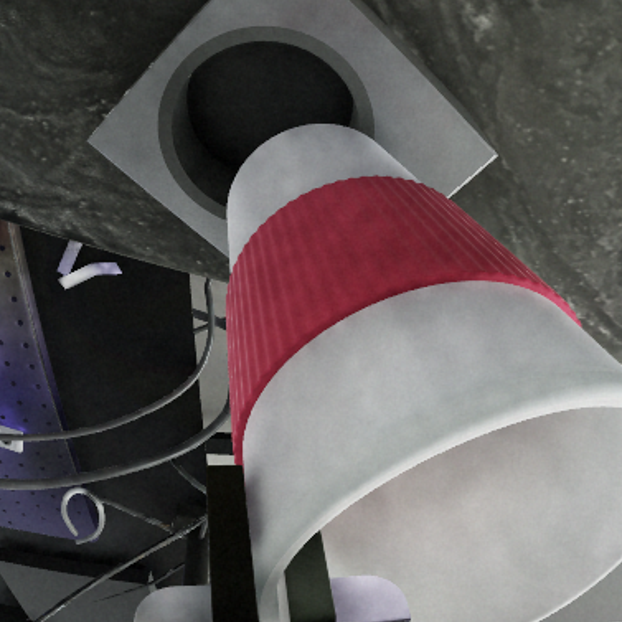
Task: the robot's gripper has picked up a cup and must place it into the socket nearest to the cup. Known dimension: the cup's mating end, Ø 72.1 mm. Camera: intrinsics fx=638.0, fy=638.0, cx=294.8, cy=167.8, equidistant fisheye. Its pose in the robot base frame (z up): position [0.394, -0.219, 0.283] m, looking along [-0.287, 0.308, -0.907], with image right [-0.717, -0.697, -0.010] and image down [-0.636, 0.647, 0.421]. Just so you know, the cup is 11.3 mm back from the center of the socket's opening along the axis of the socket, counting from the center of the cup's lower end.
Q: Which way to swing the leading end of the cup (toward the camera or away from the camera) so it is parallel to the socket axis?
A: Toward
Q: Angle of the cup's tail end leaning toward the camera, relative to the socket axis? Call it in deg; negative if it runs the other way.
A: 3
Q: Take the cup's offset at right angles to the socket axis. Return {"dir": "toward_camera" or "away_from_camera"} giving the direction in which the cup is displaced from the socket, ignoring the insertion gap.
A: {"dir": "away_from_camera"}
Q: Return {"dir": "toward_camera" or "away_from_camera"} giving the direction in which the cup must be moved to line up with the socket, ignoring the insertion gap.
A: {"dir": "toward_camera"}
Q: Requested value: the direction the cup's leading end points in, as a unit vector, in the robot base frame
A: [0.11, 0.16, -0.98]
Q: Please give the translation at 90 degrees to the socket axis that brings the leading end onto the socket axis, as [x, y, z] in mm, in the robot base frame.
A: [31.8, -5.0, 0.0]
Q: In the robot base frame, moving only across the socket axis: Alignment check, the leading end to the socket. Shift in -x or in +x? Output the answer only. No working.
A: +x
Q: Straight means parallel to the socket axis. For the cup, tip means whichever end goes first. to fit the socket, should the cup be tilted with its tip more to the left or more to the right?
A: right
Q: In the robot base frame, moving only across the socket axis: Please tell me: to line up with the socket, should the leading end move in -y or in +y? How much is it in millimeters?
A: 5.0 mm -y
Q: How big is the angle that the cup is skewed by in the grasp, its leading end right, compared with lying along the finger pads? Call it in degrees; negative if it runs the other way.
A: -4
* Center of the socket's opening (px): (265, 133)
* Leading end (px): (315, 206)
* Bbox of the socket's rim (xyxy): [172, 41, 359, 216]
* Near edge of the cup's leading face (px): (319, 122)
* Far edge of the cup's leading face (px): (311, 281)
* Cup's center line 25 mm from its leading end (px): (329, 237)
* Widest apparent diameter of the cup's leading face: 176 px
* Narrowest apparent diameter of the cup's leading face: 154 px
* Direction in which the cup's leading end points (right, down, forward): [-0.18, -0.37, 0.91]
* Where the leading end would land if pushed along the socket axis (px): (314, 193)
